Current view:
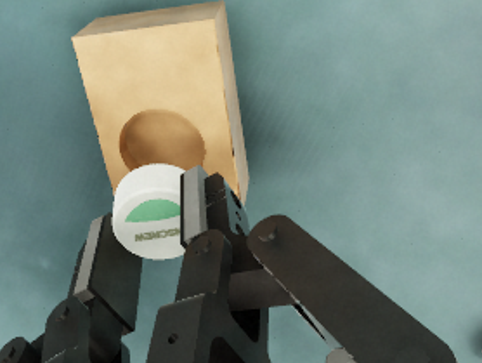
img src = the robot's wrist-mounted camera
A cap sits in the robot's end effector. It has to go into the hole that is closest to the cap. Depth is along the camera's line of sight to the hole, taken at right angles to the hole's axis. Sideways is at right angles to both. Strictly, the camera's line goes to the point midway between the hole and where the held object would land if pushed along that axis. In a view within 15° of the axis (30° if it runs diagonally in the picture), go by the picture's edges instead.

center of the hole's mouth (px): (161, 149)
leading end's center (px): (159, 200)
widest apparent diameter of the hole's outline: 89 px
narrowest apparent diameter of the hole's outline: 76 px
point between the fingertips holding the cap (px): (160, 223)
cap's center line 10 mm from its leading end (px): (158, 219)
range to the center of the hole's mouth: 20.3 cm
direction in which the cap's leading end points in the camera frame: [0.00, -0.53, 0.85]
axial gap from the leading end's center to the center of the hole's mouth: 19.9 mm
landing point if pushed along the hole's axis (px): (171, 172)
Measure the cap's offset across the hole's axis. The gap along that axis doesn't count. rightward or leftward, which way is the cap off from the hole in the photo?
rightward
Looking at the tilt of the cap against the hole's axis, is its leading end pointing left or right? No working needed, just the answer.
left
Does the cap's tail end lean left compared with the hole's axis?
no
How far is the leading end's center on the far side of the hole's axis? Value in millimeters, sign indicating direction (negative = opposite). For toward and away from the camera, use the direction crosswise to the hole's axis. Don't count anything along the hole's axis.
+7.5
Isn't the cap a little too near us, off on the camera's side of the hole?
No
